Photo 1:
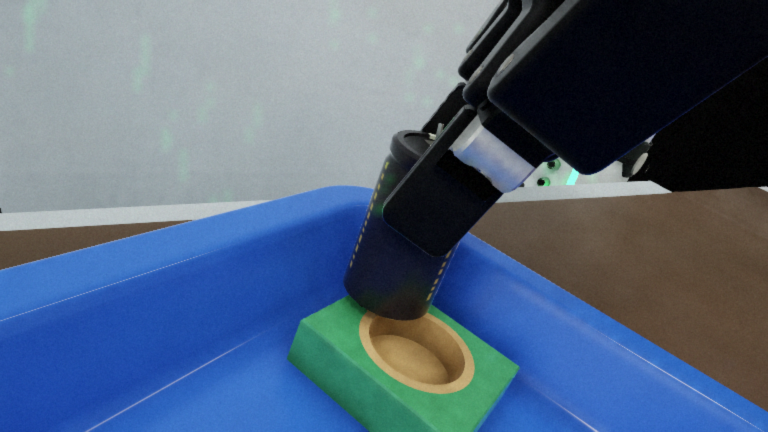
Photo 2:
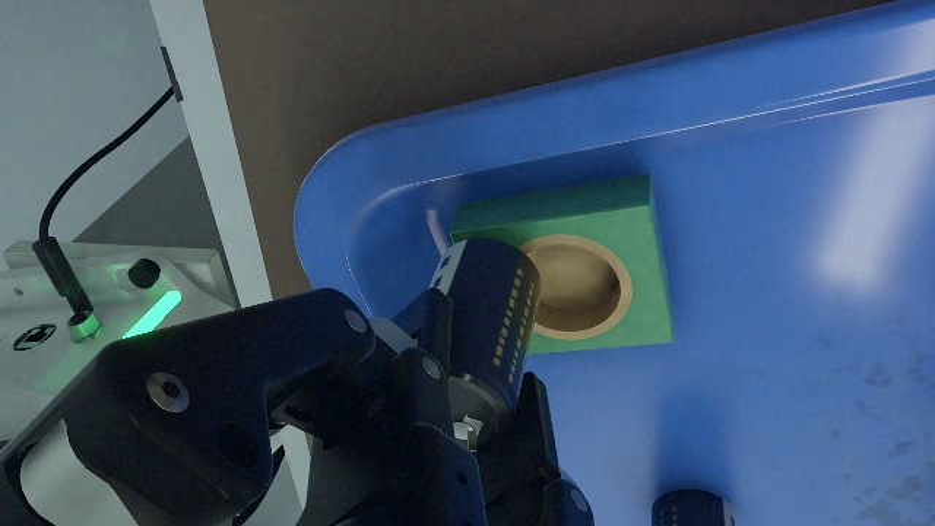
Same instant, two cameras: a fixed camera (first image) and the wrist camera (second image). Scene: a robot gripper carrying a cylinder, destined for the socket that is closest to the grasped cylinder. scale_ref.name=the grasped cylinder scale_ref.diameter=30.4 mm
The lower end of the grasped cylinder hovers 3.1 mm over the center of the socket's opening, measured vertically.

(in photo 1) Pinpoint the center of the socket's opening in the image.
[417, 344]
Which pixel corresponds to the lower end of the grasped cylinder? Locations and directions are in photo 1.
[386, 292]
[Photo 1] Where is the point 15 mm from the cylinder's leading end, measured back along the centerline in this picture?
[401, 255]
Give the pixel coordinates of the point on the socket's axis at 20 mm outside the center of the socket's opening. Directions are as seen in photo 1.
[443, 293]
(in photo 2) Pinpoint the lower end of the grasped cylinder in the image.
[489, 279]
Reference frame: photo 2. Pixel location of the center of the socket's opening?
[564, 289]
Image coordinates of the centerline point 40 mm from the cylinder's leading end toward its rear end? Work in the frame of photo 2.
[458, 380]
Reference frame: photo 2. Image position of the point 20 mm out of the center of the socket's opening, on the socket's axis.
[557, 335]
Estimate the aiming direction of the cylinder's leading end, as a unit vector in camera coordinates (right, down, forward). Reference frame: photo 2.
[0.21, -0.59, 0.78]
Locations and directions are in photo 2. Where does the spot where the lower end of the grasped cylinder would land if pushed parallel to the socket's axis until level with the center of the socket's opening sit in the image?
[491, 273]
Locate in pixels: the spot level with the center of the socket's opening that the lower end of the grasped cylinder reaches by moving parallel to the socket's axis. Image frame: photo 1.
[382, 299]
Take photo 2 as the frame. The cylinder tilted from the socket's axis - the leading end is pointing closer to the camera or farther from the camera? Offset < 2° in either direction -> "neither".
neither
